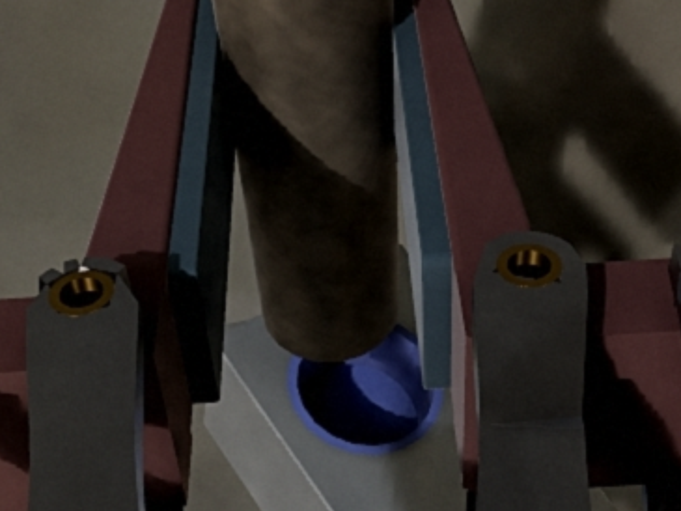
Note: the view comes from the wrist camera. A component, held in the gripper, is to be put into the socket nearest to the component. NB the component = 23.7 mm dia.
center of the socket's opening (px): (365, 382)
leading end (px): (331, 310)
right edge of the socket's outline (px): (433, 400)
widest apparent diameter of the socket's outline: 138 px
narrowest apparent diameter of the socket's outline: 119 px
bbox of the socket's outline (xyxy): [297, 323, 433, 444]
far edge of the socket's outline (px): (380, 325)
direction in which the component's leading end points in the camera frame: [0.03, 0.62, 0.79]
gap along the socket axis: 0.0179 m

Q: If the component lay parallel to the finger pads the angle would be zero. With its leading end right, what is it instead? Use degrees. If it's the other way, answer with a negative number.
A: 0

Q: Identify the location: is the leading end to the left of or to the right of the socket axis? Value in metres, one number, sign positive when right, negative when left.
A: -0.0093

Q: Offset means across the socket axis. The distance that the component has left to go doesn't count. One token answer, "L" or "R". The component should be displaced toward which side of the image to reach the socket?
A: R

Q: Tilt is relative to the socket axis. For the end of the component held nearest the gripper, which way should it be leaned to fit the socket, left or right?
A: right

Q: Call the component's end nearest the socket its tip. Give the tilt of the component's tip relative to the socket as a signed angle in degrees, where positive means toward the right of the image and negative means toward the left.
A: +10°

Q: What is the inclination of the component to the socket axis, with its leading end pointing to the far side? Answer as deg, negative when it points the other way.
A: -1

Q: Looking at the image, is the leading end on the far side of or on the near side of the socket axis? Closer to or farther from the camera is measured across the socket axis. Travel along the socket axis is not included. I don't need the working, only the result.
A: far side

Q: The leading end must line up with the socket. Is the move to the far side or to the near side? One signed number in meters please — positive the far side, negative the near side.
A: -0.0017
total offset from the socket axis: 0.0094 m
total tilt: 11 degrees
